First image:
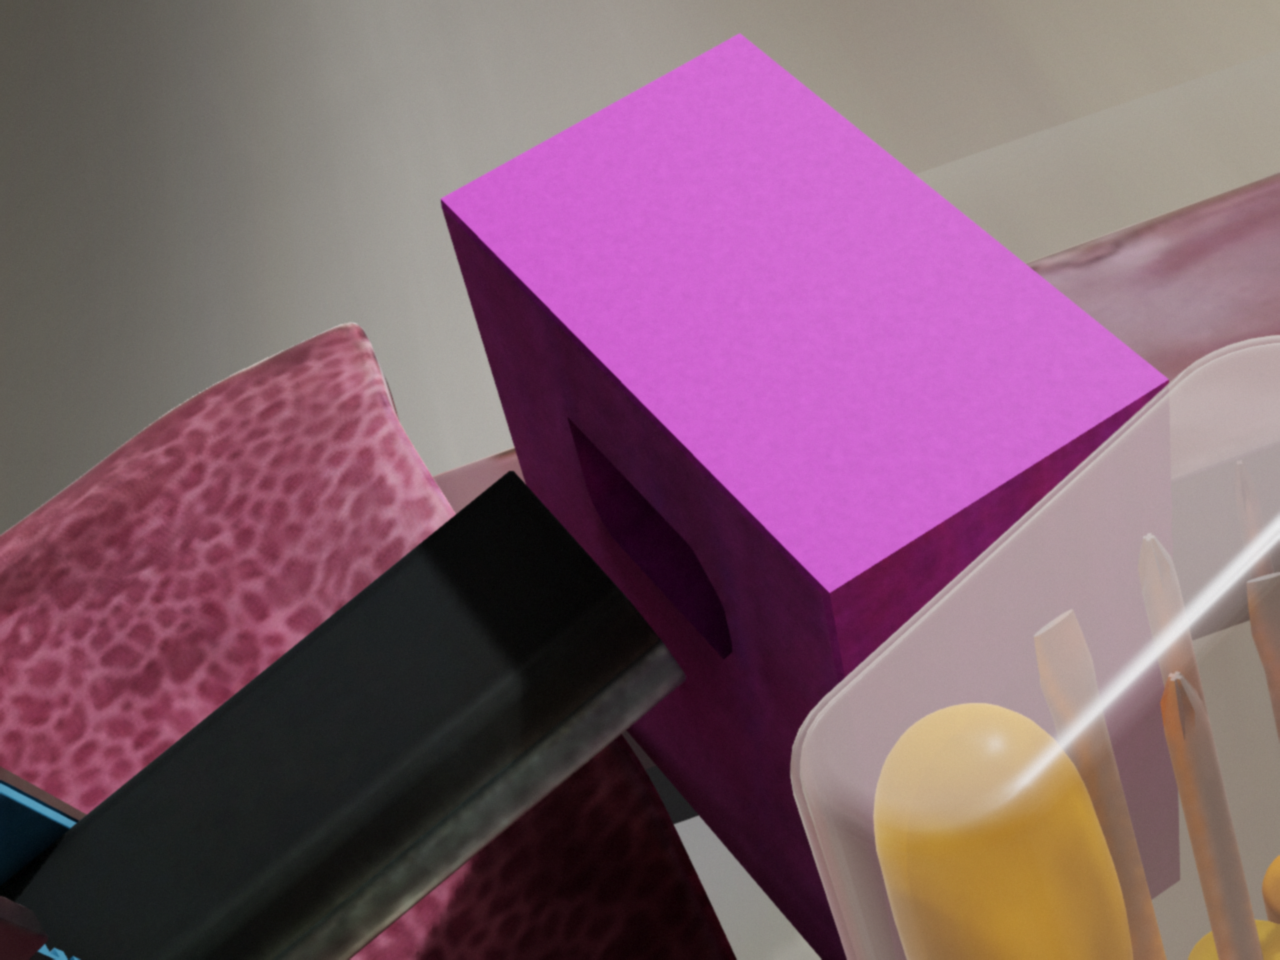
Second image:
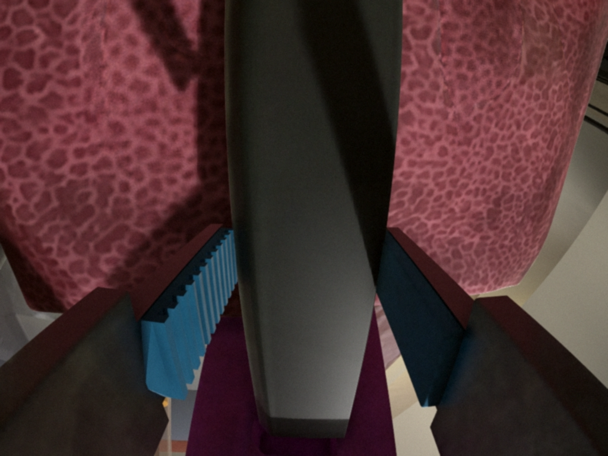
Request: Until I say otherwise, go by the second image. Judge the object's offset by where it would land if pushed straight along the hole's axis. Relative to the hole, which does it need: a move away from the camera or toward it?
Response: toward
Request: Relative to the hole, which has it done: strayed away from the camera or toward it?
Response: away
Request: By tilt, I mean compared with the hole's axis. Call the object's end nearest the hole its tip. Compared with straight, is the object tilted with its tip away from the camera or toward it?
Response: It's tilted with its tip toward the camera.
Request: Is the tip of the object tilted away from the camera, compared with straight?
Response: No
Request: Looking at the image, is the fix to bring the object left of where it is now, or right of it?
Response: The fix is to bring it left.
